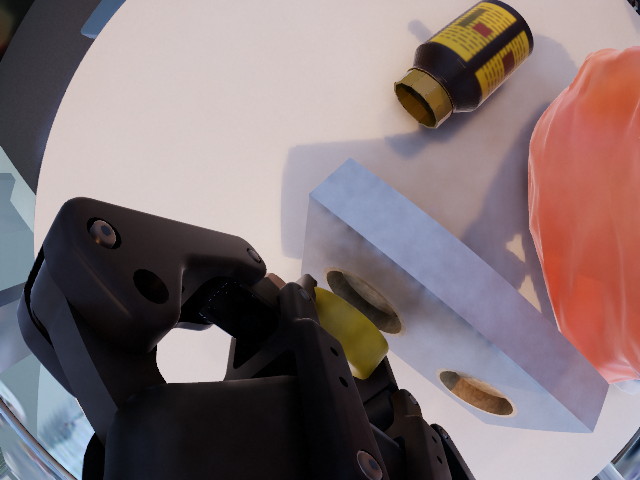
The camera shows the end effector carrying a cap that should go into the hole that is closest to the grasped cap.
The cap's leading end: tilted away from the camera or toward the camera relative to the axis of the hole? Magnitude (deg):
0.3° toward
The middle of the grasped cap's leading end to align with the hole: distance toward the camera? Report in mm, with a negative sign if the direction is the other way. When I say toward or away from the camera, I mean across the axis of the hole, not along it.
-9.2
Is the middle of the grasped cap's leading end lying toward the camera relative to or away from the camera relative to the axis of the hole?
toward
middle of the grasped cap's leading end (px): (349, 319)
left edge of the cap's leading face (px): (311, 287)
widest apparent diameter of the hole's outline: 93 px
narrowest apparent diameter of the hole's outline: 30 px
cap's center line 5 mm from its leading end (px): (342, 328)
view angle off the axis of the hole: 71.5°
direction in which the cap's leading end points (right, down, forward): [0.65, -0.66, 0.37]
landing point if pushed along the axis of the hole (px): (366, 298)
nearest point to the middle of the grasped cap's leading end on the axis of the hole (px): (346, 323)
